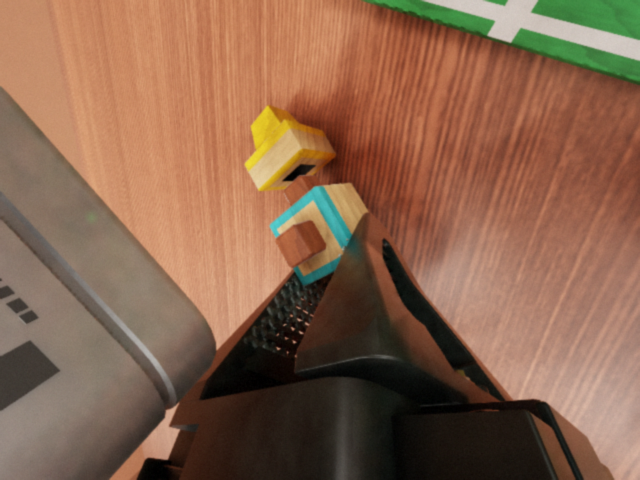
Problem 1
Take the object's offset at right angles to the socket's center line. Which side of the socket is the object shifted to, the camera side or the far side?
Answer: The camera side, 7 mm.
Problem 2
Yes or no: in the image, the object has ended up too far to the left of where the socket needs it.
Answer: Yes
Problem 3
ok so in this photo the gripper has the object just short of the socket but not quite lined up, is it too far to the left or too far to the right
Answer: too far to the left
